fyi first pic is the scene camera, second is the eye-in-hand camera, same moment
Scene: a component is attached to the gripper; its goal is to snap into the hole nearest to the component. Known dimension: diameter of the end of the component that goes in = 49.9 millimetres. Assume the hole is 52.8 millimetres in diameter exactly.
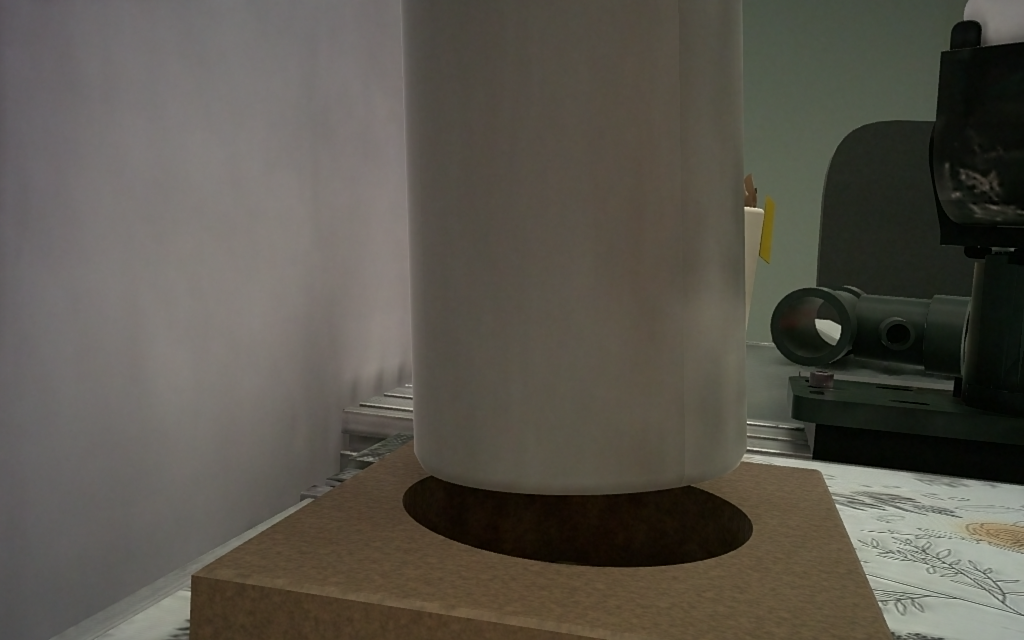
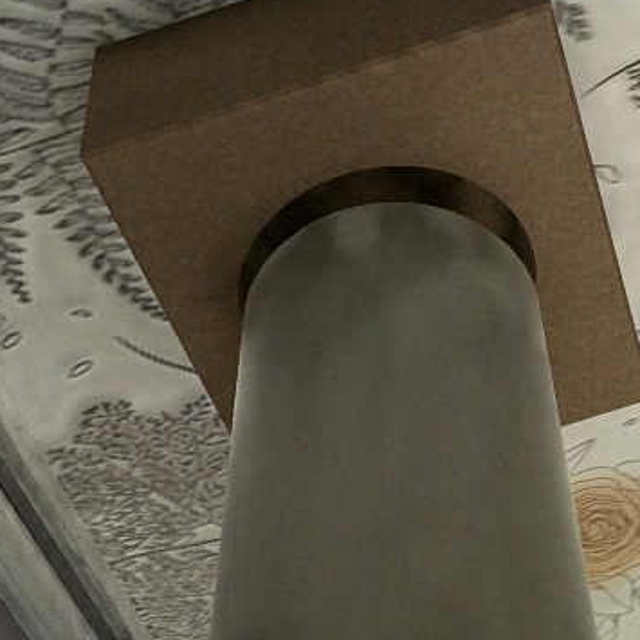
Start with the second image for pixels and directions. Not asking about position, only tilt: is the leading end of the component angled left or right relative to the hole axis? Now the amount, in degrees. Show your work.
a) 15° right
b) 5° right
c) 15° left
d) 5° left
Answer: Leading end at (392, 317)
50 mm back along its center line: (400, 547)
If it were straight, that would be at (433, 542)
The difference has a component of 33.5 px left
At about 7.16 px/mm, that's 33.5 / 7.16 = 4.7 mm
Its tail end leans asin(4.7 / 50) = 5° that way, so its leading end points right
So: b

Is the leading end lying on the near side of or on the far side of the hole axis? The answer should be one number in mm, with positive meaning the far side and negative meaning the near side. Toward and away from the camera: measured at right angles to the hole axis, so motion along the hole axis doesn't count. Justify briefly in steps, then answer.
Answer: The second image: leading end at (392, 317), hole at (389, 293)
The first image: leading end at (578, 456), hole at (575, 505)
Let g be the gap along the axis, d the offset away from the second image's camera, and s the offset to the right in the second image
s ≈ -0.2 mm
In the second image it looks 4.2 mm out along the axis: 0.62 g + 0.78 d = 4.2
In the first image it looks 7.4 mm out along the axis: 0.96 g - 0.27 d - 0.08 s = 7.4
Solving: g = 7.5 mm, d = -0.6 mm
So: -0.6
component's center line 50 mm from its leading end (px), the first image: (571, 126)
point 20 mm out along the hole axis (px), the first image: (584, 376)
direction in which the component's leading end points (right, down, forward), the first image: [0.03, 1.00, 0.06]
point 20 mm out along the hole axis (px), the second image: (403, 368)
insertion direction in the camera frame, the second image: [-0.15, -0.56, 0.82]
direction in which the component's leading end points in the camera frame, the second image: [-0.06, -0.57, 0.82]
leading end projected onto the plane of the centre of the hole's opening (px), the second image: (387, 291)
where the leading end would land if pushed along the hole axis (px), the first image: (575, 504)

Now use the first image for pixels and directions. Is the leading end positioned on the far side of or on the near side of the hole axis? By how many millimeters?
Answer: far side, 0.6 mm

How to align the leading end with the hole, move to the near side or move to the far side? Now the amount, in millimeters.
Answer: near side, 0.6 mm
